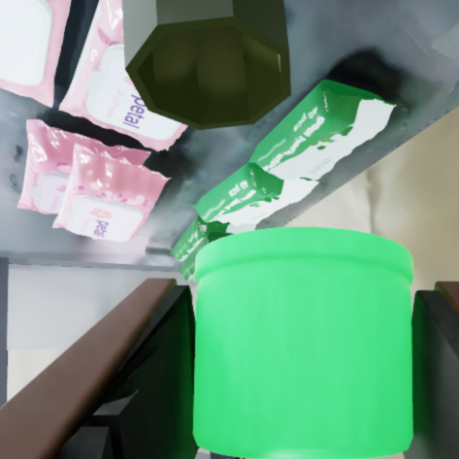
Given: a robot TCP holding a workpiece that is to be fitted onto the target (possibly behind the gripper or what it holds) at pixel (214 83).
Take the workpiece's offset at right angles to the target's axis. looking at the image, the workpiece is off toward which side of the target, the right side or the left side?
the right side

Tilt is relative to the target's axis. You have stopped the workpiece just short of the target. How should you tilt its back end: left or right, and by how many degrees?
Right, 7°

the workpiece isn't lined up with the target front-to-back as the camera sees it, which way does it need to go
forward, toward the camera
